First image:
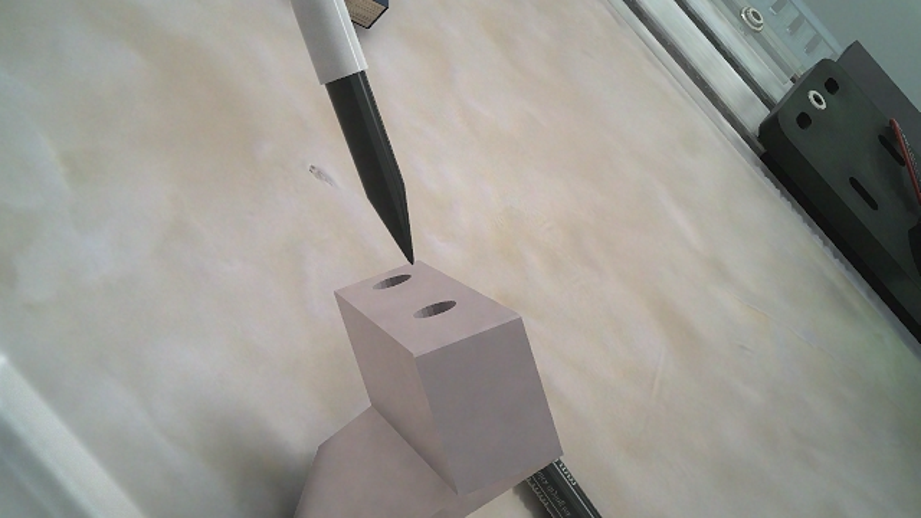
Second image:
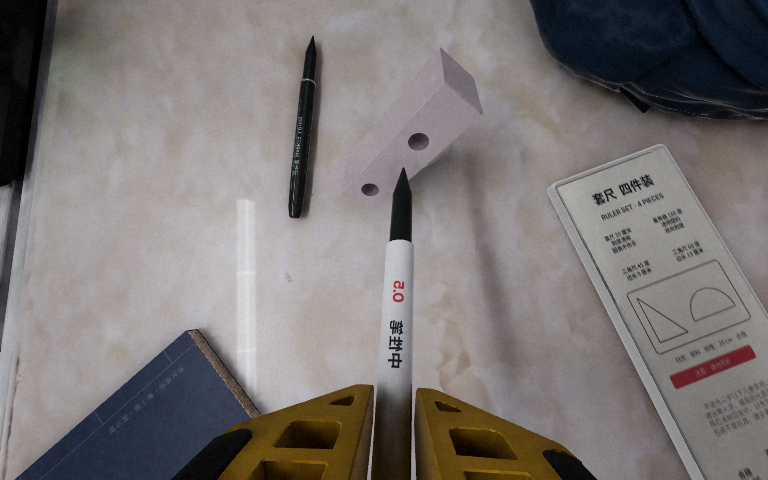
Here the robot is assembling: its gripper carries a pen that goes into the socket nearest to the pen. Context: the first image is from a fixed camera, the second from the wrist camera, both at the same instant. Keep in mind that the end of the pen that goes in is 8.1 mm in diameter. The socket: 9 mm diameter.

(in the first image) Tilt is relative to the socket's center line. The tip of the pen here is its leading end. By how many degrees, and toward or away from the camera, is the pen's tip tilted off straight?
4 degrees, toward the camera.

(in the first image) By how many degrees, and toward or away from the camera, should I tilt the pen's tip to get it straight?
4 degrees, away from the camera.

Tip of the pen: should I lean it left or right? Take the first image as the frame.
Left.

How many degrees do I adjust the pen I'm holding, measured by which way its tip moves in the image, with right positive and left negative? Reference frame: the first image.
-2°

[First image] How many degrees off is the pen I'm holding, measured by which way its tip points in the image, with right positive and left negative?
2°

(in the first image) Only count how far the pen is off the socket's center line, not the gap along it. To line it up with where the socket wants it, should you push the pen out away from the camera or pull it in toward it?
Pull in

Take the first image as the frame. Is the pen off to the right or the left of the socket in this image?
The left

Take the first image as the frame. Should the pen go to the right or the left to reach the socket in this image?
The right

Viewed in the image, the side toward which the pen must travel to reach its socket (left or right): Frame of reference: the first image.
Right
